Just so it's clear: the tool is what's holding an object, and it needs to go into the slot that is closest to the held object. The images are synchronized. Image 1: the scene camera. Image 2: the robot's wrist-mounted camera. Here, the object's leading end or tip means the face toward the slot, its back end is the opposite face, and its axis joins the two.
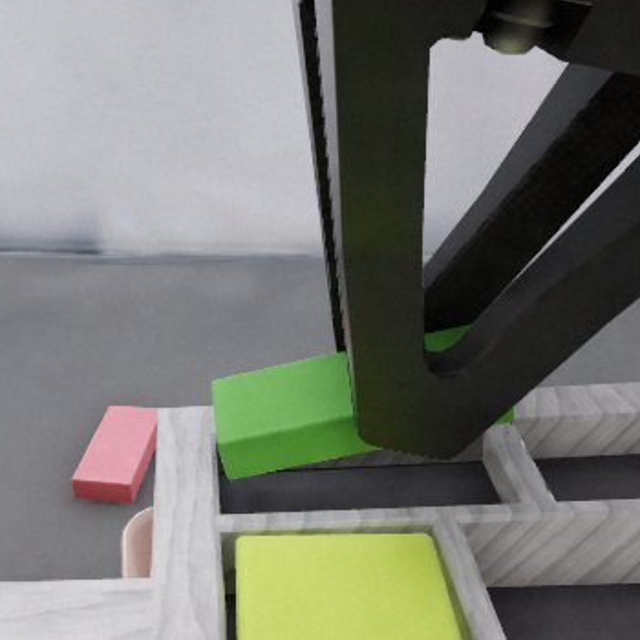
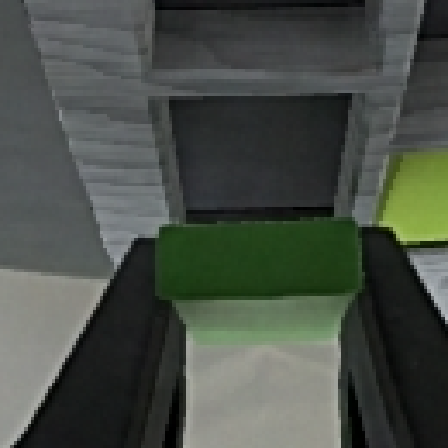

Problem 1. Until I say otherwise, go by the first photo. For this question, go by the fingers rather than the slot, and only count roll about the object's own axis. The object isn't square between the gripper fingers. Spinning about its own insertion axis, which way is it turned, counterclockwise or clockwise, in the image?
counterclockwise
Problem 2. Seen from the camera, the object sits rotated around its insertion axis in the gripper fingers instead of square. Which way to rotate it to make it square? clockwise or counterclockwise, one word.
clockwise
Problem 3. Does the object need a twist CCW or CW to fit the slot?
It needs a 2° twist CW.
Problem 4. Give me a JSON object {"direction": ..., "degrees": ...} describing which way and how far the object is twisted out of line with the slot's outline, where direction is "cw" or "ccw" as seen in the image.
{"direction": "ccw", "degrees": 2}
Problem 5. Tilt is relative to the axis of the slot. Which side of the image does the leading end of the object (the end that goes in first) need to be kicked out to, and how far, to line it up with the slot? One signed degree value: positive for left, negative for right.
10°
